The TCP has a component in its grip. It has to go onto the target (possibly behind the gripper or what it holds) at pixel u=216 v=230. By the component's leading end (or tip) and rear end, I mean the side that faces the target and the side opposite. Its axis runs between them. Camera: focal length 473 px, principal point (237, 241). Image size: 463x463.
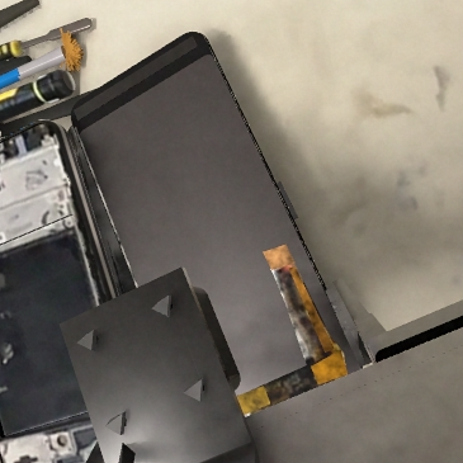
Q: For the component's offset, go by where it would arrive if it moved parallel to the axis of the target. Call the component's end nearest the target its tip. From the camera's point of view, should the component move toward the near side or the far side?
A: Toward the near side.
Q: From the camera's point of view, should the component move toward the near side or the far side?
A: Toward the near side.
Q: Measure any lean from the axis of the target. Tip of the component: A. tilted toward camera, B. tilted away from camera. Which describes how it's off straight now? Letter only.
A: A
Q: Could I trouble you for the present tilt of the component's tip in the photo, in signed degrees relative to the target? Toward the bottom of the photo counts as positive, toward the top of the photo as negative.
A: +4°
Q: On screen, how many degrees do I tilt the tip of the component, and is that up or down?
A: 4°, up
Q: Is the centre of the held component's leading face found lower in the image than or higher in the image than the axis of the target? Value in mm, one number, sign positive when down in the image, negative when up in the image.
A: 0
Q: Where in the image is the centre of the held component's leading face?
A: (200, 228)
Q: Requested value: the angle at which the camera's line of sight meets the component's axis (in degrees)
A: 22
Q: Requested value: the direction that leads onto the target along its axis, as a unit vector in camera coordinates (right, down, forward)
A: [0.26, 0.01, 0.97]
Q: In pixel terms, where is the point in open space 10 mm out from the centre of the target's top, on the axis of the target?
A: (209, 229)
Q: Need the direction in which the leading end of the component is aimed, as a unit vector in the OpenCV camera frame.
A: [0.29, 0.09, 0.95]
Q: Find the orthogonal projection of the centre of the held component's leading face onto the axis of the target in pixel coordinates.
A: (209, 229)
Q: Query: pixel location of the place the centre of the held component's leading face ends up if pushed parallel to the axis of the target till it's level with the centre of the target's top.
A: (209, 229)
